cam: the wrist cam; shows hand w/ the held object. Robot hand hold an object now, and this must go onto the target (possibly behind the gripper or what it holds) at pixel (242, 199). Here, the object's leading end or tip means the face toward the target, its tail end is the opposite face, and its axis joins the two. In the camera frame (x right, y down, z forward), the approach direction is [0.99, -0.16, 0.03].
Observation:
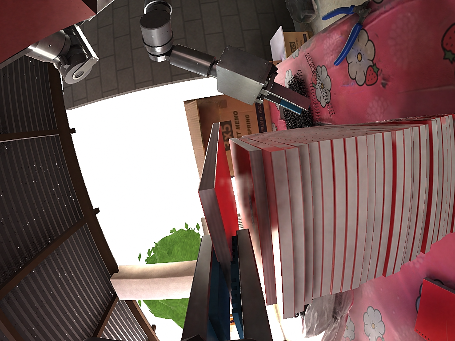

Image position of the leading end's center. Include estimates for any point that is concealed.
[230, 200]
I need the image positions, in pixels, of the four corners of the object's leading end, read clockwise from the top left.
[219, 122], [236, 204], [248, 323], [214, 188]
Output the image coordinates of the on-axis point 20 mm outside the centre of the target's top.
[214, 204]
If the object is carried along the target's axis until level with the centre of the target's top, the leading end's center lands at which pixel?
[244, 198]
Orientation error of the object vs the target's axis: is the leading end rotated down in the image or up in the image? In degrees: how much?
0.9 deg up
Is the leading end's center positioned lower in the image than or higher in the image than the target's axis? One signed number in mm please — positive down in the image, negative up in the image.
-1
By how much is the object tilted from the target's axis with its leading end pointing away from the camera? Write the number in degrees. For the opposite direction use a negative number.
-4.6
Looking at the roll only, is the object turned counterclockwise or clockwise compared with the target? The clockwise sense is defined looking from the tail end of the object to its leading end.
clockwise
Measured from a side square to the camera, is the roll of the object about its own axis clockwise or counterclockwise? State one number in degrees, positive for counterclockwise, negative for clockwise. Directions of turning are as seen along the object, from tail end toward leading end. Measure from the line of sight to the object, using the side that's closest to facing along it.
-28.3
